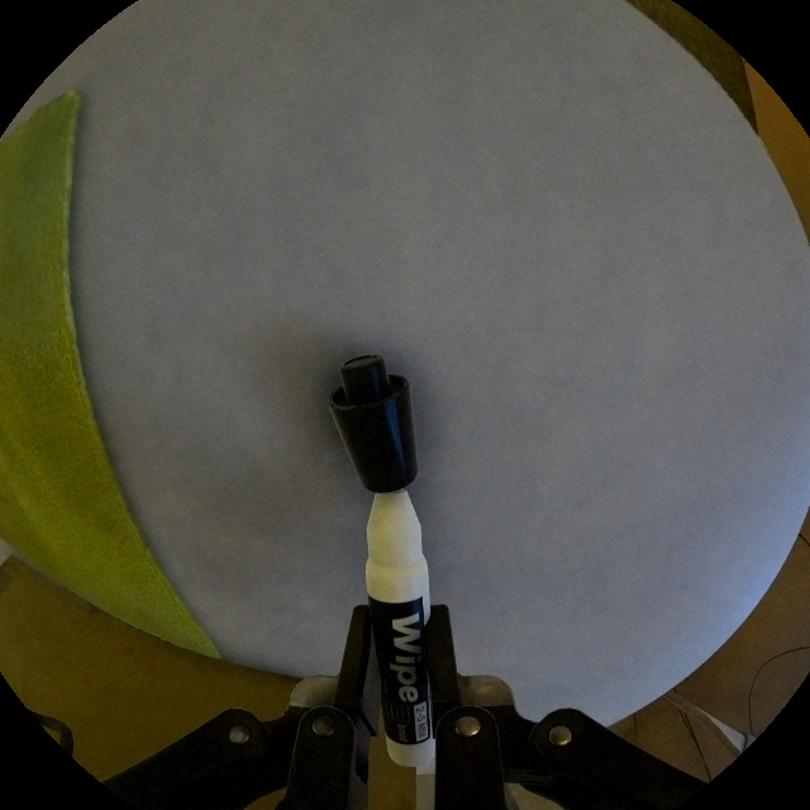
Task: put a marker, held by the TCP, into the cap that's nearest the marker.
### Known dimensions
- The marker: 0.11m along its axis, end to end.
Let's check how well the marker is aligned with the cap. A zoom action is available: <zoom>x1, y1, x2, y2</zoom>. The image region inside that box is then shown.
<zoom>280, 430, 500, 650</zoom>
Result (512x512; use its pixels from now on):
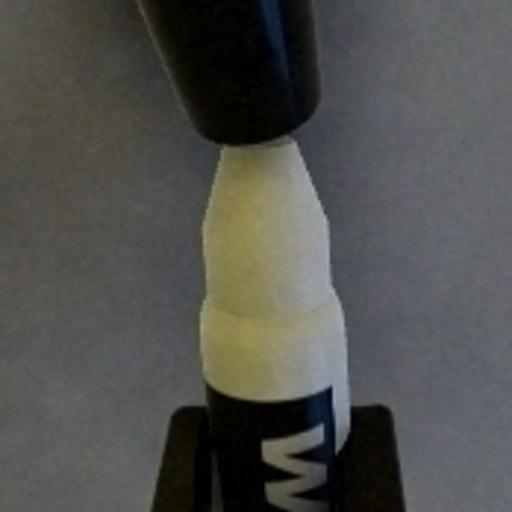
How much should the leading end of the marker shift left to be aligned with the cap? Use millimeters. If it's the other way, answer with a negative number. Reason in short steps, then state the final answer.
Leading end at (259, 141), cap at (254, 101)
Gap along the axis ≈ 5.1 mm
Pushed straight in, it lands at (249, 105)
Its miss has a component of 6.0 px left
Scale that way ≈ 9.11 px/mm
Offset = 6.0 / 9.11 = 0.7 mm
=> -0.7
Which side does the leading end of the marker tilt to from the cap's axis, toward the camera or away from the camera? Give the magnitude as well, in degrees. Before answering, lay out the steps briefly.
Leading end at (259, 141)
50 mm back along its center line: (285, 501)
If it were straight, that would be at (327, 385)
The difference has a component of 122.3 px toward the camera
At about 5.72 px/mm, that's 122.3 / 5.72 = 21.4 mm
Its rear end leans asin(21.4 / 50) = 25° that way, so its leading end points away from the camera
=> Away, 25 deg
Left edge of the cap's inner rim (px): (189, 117)
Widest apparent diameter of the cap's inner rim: 133 px
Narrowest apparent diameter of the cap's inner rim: 74 px
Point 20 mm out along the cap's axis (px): (288, 228)
